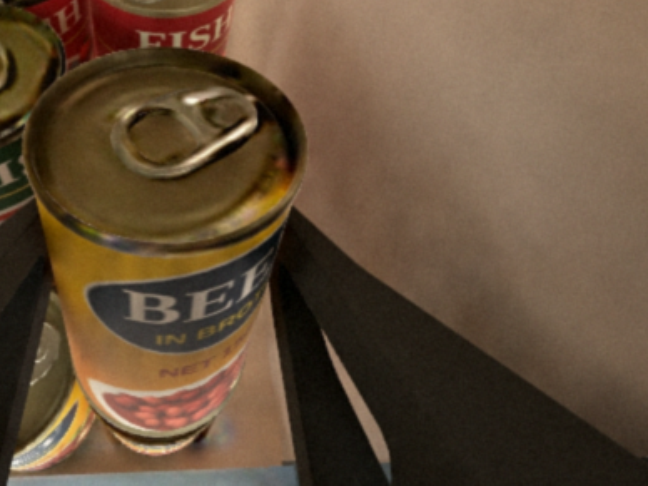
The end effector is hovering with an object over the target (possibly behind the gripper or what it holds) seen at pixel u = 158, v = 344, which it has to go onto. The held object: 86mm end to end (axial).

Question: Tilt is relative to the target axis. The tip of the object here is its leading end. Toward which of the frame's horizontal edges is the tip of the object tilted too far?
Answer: Toward the bottom edge
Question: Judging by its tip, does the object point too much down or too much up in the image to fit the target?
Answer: down
